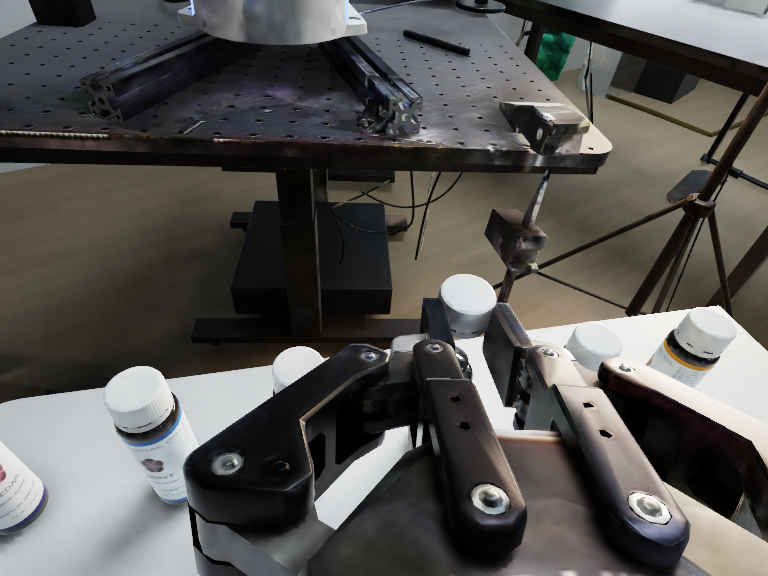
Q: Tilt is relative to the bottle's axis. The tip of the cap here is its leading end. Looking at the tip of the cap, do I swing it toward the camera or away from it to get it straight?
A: Toward

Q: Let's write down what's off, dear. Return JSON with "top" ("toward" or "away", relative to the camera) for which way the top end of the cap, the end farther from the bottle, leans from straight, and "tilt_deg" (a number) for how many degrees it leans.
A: {"top": "toward", "tilt_deg": 4}

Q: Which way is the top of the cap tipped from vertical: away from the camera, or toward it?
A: toward

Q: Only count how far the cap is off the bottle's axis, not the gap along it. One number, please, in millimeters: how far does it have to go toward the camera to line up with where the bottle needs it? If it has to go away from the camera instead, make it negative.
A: -2.4 mm

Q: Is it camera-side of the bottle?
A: Yes.

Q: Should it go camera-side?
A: No.
